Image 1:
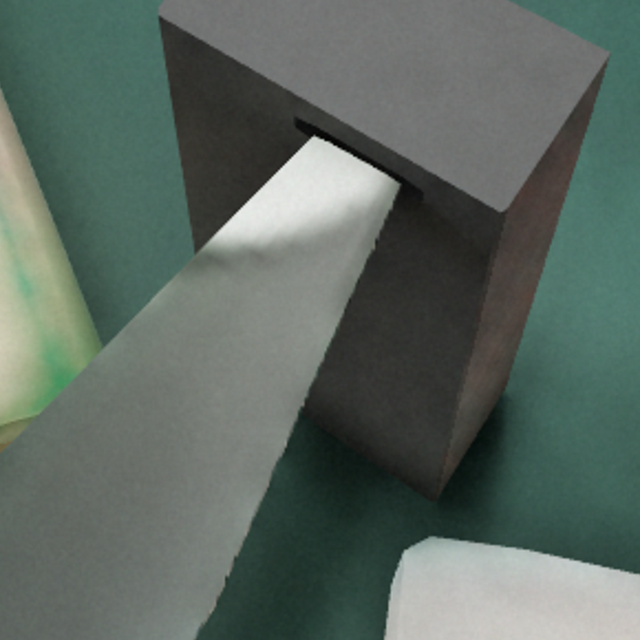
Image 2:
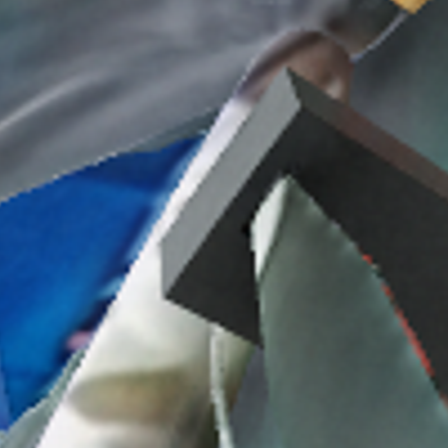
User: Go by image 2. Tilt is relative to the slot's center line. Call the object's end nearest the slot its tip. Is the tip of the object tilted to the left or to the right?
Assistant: The tip is tilted to the left.

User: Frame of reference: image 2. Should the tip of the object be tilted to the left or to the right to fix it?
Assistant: The tip should be tilted to the right.

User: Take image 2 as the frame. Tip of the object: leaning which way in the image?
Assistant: Left
